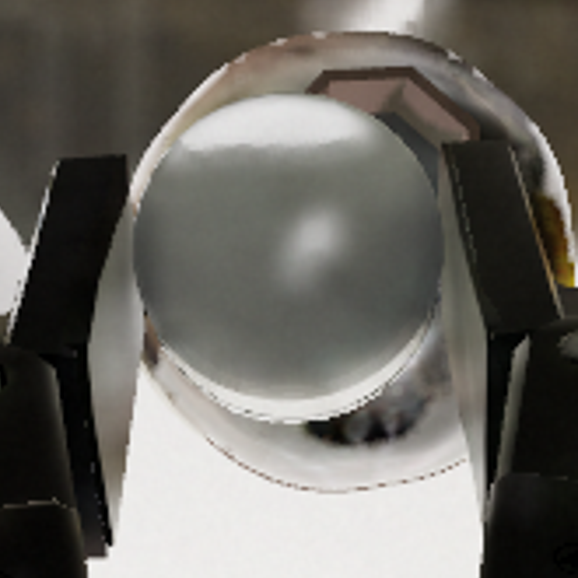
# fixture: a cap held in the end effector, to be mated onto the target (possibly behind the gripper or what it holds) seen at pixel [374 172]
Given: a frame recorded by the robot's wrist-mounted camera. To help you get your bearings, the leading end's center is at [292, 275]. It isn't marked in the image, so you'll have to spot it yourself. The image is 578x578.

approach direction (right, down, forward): [-0.05, 0.15, 0.99]
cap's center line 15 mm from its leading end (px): [291, 252]

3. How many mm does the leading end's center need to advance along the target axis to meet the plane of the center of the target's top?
Hard to tell from nearly end-on: about 4 to 24 mm. A side view would settle it.

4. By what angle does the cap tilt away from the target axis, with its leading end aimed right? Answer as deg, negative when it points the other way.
1
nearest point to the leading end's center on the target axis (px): [378, 160]
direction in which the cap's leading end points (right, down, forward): [-0.04, 0.16, 0.99]

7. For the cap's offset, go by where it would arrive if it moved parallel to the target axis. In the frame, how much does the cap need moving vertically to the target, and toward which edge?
12.4 mm, toward the top edge

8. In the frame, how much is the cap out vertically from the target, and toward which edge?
12.4 mm, toward the bottom edge
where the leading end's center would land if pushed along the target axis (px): [291, 283]
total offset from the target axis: 15.4 mm
